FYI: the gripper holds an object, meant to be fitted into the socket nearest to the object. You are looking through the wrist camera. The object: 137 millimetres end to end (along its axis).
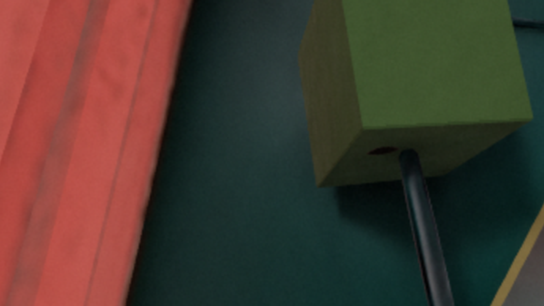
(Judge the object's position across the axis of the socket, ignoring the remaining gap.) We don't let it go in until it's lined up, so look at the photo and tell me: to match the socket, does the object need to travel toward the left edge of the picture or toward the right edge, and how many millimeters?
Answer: Toward the left edge, 6.3 mm
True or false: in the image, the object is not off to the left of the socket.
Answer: True
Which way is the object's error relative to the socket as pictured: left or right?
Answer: Right
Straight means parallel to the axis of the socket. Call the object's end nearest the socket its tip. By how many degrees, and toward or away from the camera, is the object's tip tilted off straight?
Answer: 4 degrees, away from the camera.
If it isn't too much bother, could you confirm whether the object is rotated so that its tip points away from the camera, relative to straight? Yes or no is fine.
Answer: Yes
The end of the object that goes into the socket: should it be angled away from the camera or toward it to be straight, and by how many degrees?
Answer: Toward the camera, 4°
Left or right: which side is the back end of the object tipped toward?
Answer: Right
